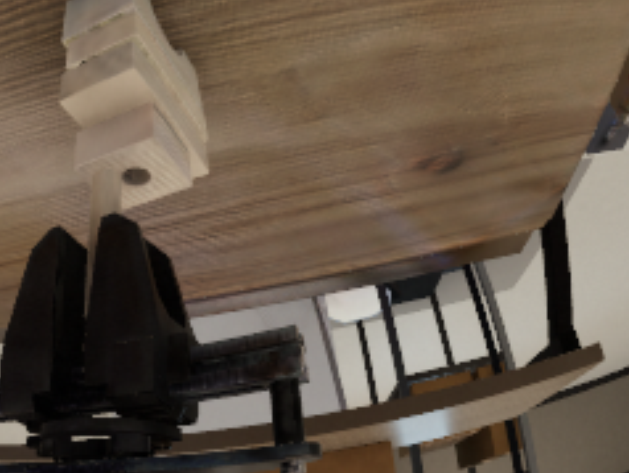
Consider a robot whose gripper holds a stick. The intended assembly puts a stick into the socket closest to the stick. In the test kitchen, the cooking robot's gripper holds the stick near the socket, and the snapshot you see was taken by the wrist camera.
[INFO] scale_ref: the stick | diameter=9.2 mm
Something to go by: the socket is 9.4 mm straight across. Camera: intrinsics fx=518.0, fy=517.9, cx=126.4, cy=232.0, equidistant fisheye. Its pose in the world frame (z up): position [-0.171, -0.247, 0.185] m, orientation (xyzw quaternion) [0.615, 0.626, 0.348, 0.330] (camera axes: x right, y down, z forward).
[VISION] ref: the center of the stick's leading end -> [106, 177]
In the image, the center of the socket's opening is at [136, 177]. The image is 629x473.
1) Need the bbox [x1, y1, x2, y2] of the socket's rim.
[121, 168, 150, 186]
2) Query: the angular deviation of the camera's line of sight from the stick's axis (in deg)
51
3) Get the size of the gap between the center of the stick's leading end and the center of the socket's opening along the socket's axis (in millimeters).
6.3
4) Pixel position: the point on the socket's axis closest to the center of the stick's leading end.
[136, 192]
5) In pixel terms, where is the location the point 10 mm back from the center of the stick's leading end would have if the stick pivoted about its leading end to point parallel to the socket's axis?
[106, 203]
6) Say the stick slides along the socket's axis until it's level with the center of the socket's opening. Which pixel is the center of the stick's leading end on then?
[107, 162]
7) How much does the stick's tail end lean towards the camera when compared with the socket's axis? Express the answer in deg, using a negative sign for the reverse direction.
0
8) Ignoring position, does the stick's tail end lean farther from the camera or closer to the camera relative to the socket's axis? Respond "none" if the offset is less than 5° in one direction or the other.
none
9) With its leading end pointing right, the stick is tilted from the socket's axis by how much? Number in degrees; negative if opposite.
1
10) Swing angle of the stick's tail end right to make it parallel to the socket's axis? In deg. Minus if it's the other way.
1
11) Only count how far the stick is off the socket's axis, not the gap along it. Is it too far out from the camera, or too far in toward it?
Too far in toward the camera, 8.1 mm.
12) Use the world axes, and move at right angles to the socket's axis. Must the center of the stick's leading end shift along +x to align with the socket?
Yes
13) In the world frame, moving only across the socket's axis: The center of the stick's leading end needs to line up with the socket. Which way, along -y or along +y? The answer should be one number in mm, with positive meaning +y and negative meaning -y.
9.7
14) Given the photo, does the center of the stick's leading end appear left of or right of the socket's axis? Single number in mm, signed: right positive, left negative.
-9.5
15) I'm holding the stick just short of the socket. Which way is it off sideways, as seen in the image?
Left.
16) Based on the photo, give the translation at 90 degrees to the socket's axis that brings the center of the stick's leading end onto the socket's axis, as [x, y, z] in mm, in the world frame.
[7.8, 9.7, 0.0]
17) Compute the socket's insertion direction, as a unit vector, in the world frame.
[0.00, 0.00, -1.00]
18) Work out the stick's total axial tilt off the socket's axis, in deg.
1
